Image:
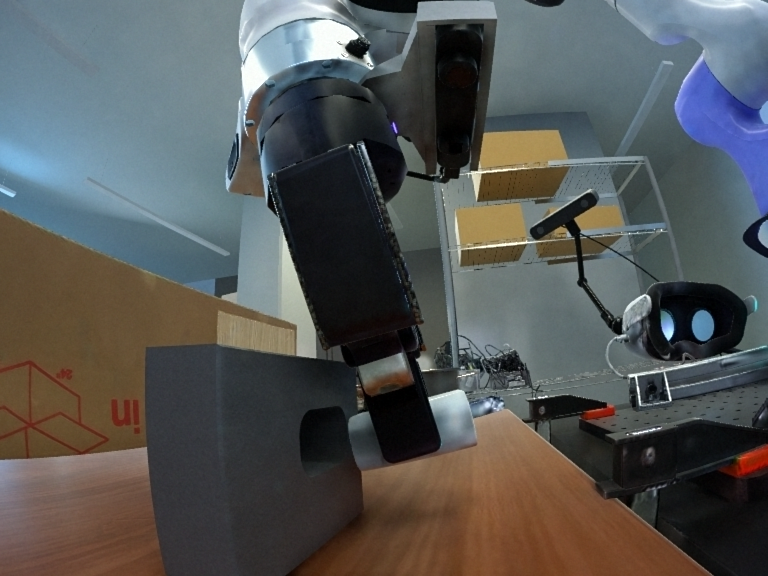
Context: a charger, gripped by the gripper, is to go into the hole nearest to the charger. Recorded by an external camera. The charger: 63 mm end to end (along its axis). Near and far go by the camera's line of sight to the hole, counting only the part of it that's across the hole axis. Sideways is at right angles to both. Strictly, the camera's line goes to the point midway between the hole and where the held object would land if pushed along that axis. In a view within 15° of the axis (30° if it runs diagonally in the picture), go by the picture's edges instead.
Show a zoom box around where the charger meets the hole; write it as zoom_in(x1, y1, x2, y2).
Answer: zoom_in(270, 236, 610, 576)
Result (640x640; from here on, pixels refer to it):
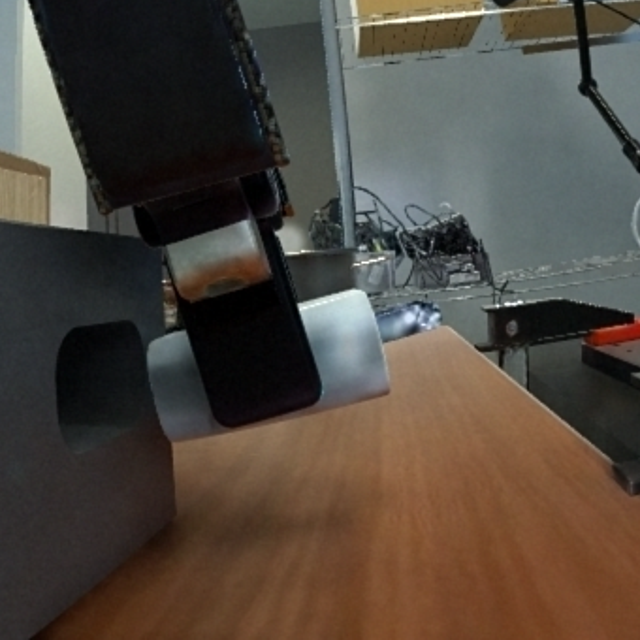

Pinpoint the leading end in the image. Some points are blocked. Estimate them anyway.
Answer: (170, 385)

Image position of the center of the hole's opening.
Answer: (106, 382)

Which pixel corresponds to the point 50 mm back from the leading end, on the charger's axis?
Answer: (383, 334)

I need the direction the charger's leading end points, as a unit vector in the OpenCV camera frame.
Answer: [-0.97, 0.25, 0.06]

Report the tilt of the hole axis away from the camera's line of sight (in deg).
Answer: 64°

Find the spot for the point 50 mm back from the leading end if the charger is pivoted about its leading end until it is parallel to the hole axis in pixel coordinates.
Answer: (391, 378)

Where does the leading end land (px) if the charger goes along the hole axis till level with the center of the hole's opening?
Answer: (153, 385)

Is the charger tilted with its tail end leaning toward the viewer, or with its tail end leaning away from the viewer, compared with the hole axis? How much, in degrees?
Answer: away, 8°

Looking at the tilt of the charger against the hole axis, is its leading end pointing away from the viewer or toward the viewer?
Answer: toward

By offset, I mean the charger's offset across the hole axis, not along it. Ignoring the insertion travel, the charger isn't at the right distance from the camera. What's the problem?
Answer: It's too far from the camera.

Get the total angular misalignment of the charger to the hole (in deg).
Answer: 14°
